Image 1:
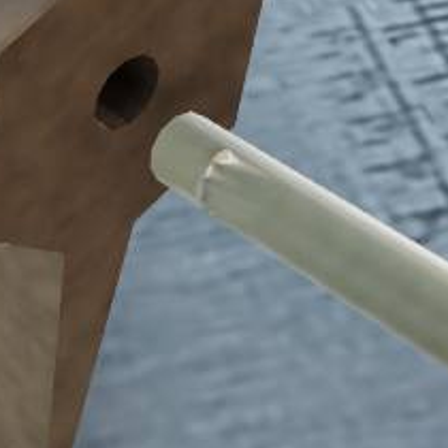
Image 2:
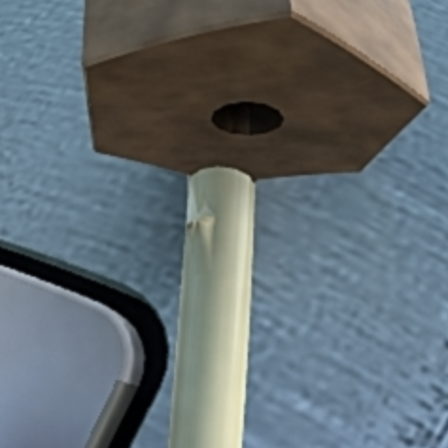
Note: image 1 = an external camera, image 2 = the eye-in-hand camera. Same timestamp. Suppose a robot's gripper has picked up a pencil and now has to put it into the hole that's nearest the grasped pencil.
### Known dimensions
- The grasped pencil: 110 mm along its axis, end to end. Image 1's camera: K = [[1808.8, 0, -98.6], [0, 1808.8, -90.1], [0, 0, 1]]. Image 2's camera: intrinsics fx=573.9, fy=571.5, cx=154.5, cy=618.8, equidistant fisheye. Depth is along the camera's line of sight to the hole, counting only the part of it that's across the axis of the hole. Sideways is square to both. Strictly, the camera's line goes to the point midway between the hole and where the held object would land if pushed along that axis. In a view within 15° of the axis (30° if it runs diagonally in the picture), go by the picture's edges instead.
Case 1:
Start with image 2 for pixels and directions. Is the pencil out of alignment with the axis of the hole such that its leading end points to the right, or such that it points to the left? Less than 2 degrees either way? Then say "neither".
right
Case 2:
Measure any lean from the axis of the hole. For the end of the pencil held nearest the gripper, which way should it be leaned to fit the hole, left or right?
right
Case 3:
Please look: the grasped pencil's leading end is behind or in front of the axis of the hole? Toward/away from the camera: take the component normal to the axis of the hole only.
in front
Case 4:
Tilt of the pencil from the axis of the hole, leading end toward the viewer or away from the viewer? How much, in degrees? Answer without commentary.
10 degrees away
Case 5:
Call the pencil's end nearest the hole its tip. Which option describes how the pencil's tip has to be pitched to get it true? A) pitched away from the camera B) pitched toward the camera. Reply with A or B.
B
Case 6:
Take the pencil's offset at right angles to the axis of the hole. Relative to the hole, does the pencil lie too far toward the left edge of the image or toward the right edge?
It lies too far toward the left edge.
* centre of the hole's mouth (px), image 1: (127, 92)
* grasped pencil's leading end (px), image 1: (180, 148)
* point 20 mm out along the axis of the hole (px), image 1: (271, 199)
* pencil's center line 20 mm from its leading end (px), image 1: (330, 241)
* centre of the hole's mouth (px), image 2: (247, 119)
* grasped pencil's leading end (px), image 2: (221, 184)
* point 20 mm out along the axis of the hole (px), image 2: (253, 257)
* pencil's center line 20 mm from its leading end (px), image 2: (212, 333)
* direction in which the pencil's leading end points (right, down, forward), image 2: [0.08, -0.99, -0.15]
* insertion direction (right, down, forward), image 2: [-0.01, -0.95, -0.32]
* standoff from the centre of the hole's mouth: 11.1 mm
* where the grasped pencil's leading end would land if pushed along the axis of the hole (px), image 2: (218, 110)
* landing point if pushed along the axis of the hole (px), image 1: (102, 90)
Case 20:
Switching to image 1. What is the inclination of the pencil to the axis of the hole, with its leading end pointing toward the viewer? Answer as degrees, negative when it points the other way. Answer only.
-10
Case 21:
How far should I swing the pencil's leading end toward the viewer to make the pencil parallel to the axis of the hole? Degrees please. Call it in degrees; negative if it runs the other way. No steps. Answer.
10
